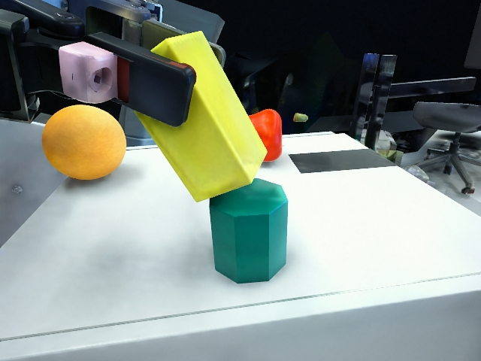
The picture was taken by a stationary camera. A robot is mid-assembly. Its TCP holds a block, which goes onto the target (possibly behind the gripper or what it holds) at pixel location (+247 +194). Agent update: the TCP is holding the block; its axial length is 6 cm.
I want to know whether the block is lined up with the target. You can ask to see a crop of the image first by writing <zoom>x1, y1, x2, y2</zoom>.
<zoom>100, 40, 350, 290</zoom>
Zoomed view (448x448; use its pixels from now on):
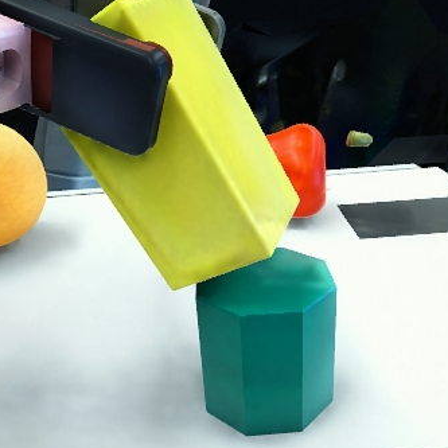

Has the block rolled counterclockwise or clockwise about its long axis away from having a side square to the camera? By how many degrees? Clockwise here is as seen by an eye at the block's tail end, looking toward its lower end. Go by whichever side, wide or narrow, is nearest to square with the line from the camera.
Clockwise, 31°

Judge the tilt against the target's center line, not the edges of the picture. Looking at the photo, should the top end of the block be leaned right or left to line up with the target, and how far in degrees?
Right, 27°

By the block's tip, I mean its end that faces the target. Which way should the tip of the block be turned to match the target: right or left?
Left

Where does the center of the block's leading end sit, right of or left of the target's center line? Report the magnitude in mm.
Left, 6.3 mm

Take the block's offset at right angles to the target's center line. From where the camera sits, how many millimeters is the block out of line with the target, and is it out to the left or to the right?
6.3 mm, to the left

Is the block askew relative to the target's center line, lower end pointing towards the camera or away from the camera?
Towards

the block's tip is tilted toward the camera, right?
yes

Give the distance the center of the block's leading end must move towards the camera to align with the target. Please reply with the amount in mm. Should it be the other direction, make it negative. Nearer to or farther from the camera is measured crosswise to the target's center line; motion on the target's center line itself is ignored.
-3.4
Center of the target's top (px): (264, 276)
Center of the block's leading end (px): (239, 245)
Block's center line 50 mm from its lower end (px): (129, 65)
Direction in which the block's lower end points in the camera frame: [0.49, 0.81, 0.33]
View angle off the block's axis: 72°
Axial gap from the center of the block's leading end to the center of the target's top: 11.2 mm
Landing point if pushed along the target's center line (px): (241, 283)
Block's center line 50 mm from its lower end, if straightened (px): (228, 36)
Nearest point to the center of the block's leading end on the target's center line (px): (262, 238)
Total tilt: 27°
